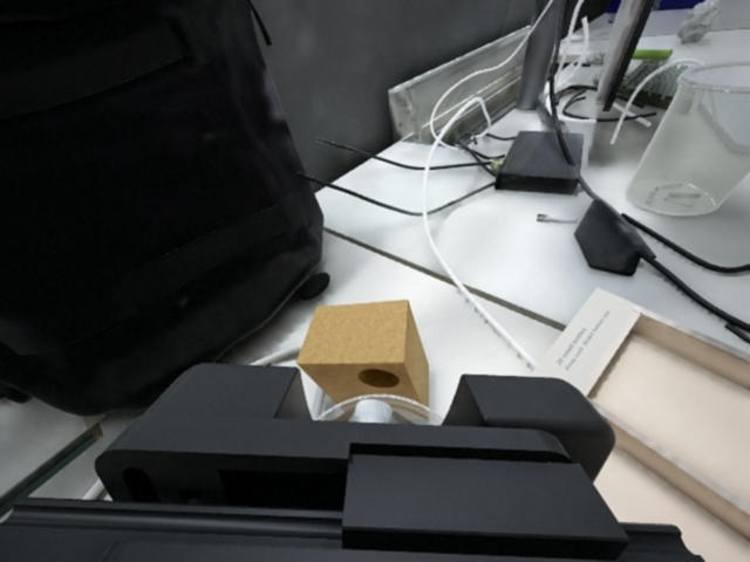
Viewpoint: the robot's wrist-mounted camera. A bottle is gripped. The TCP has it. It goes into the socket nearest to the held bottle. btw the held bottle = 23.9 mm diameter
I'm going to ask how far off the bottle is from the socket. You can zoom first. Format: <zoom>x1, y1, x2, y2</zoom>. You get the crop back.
<zoom>320, 330, 440, 450</zoom>
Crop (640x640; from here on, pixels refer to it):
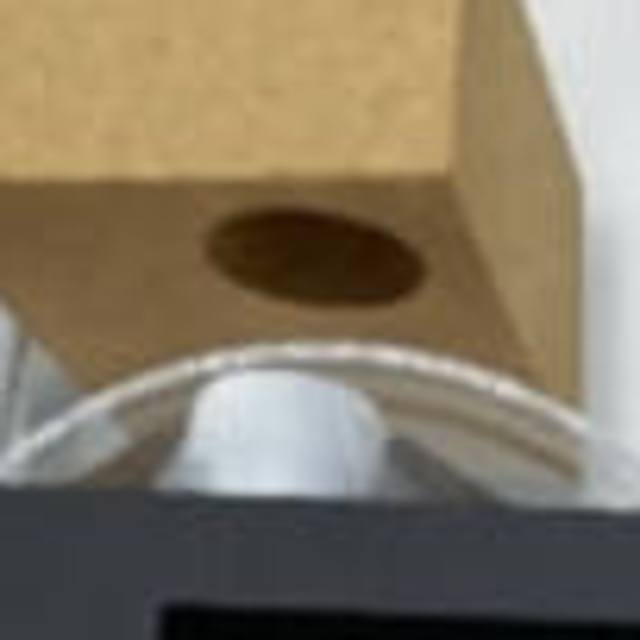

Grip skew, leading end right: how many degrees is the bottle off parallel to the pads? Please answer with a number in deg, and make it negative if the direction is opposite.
5

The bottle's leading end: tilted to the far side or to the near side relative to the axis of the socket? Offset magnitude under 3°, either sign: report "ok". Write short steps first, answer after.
Leading end at [290, 414]
10 mm back along its center line: [278, 510]
If it were straight, that would be at [276, 514]
The difference has a component of 3.6 px to the near side
At about 2.84 px/mm, that's 3.6 / 2.84 = 1.3 mm
Its rear end leans asin(1.3 / 10) = 7° that way, so its leading end points to the far side
So: far side

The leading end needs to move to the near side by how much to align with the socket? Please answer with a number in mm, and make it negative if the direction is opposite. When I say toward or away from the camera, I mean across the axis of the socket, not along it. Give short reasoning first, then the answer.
Leading end at [290, 414], socket at [313, 261]
Gap along the axis ≈ 16.6 mm
Pushed straight in, it lands at [310, 267]
Its miss has a component of 6.2 px to the far side
Scale that way ≈ 3.62 px/mm
Offset = 6.2 / 3.62 = 1.7 mm
So: 1.7

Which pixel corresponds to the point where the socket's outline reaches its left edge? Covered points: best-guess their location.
[202, 244]

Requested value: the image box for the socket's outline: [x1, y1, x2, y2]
[202, 208, 426, 309]

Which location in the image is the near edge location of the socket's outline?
[320, 211]

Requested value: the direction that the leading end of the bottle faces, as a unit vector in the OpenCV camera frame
[0.12, -0.63, 0.77]

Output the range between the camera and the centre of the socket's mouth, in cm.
17.9 cm
